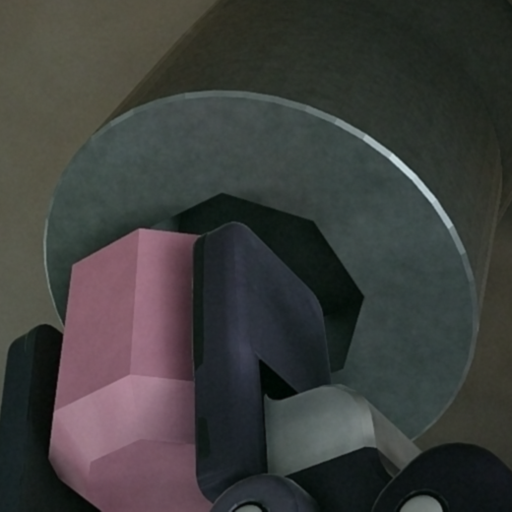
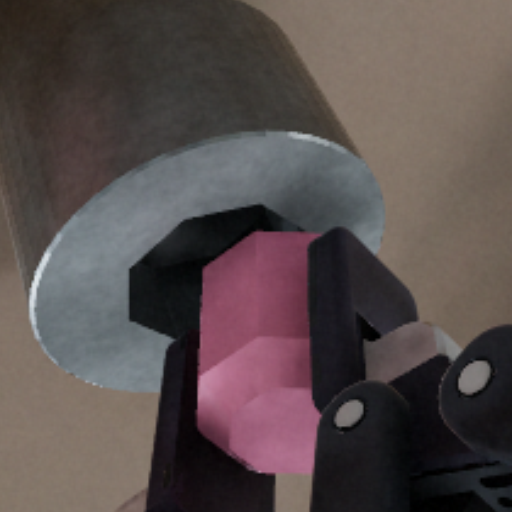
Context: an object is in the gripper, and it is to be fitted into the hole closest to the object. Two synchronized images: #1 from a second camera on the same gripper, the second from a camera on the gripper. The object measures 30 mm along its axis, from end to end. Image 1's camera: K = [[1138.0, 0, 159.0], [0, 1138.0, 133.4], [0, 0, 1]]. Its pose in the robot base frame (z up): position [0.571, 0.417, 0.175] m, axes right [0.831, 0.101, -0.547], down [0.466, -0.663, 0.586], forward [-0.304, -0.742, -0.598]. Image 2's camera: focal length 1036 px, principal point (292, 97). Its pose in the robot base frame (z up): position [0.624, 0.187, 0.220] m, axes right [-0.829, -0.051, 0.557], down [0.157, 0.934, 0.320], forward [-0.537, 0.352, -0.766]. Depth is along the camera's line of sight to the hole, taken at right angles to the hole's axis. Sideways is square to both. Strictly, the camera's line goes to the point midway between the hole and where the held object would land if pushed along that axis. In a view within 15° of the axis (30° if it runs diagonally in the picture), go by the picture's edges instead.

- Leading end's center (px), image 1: (168, 304)
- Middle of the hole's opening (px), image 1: (246, 298)
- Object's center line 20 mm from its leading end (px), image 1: (164, 420)
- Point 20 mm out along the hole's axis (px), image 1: (204, 382)
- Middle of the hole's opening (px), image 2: (218, 275)
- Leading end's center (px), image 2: (283, 295)
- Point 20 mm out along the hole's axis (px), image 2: (256, 366)
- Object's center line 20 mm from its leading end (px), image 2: (288, 381)
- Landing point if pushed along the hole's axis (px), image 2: (269, 264)
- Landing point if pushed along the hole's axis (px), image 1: (184, 276)
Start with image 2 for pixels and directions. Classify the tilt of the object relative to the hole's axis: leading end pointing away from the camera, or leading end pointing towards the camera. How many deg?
15° away
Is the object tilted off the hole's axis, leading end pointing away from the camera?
Yes
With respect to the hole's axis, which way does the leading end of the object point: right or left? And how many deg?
15° right
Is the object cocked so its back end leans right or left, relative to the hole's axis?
Left
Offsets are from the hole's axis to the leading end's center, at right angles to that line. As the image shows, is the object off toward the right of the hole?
Yes
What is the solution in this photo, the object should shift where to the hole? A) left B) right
A
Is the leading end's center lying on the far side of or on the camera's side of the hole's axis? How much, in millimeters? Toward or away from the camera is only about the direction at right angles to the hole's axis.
3 mm to the far side
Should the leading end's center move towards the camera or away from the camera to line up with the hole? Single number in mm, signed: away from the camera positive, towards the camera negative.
-3
